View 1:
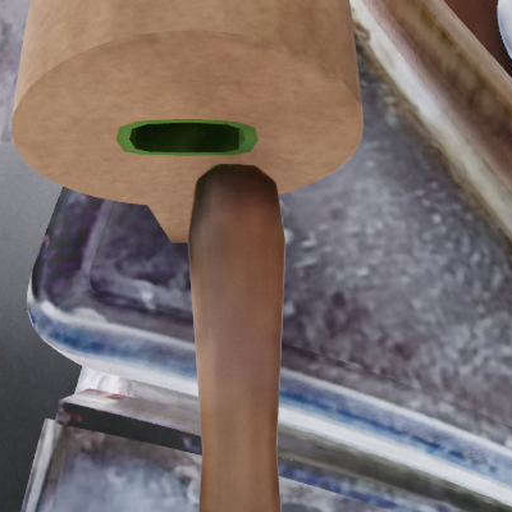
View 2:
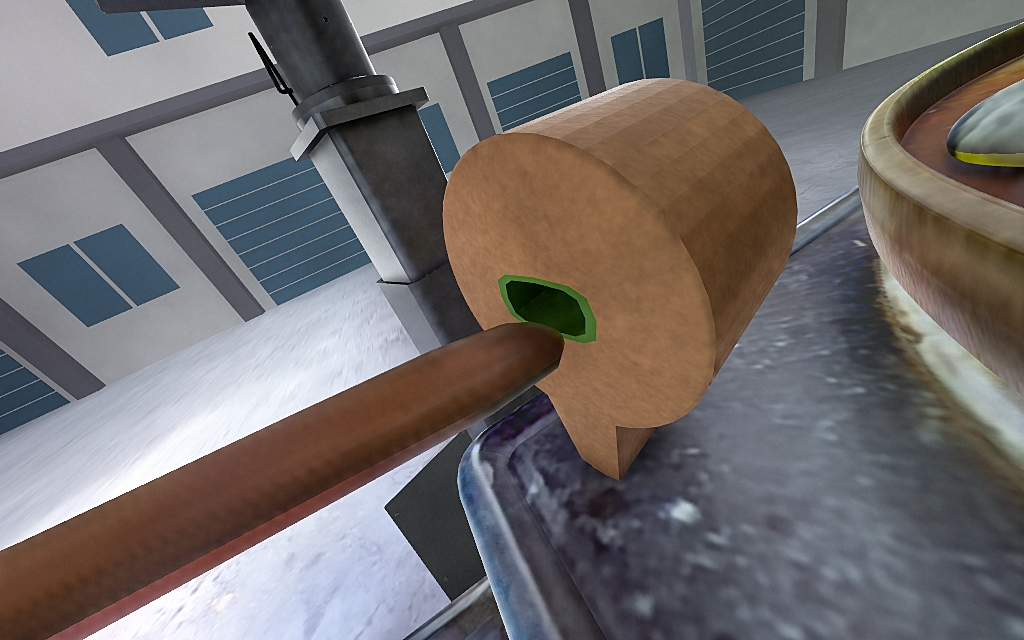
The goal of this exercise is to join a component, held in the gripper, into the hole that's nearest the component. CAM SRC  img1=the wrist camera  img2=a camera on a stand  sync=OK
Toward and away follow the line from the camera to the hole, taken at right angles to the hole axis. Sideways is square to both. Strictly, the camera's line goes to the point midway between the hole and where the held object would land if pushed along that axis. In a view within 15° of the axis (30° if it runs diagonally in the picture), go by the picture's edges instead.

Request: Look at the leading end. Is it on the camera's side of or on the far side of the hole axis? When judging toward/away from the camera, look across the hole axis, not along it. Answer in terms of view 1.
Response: Camera's side
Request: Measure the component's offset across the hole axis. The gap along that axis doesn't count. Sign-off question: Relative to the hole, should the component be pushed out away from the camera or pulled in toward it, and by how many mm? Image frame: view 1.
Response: Out away from the camera, 1.1 mm
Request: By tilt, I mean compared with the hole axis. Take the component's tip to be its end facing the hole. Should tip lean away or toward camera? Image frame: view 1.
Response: toward
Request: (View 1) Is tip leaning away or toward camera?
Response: away
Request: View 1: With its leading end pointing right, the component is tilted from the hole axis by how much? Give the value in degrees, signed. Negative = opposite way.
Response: 0
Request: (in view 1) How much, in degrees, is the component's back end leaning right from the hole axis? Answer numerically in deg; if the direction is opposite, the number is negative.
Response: 0
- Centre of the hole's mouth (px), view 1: (187, 138)
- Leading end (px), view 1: (235, 168)
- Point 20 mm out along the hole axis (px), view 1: (186, 210)
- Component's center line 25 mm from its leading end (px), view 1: (237, 252)
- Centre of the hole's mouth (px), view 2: (542, 307)
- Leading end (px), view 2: (547, 334)
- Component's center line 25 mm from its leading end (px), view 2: (443, 386)
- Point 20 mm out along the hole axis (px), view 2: (483, 355)
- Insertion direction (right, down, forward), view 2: [0.69, -0.55, 0.47]
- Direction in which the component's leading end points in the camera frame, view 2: [0.76, -0.33, 0.57]
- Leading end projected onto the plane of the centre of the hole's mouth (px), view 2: (575, 309)
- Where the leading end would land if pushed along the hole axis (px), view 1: (235, 135)
